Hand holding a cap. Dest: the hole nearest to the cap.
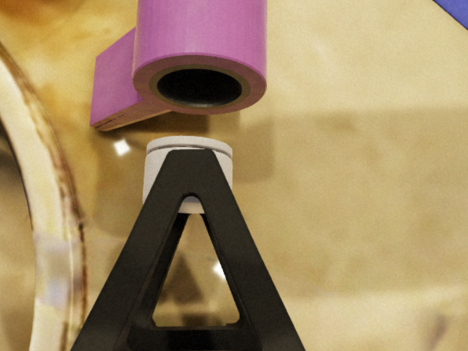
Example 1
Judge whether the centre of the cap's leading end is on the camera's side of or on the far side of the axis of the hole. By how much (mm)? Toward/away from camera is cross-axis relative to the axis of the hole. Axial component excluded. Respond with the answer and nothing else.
Camera's side, 1 mm
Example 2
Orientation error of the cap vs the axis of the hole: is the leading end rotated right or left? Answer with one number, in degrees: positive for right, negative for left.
0
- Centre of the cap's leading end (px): [189, 149]
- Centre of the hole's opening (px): [199, 89]
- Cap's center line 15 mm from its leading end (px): [187, 190]
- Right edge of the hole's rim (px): [241, 92]
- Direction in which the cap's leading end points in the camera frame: [0.03, -0.98, 0.19]
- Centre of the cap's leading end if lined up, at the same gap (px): [197, 150]
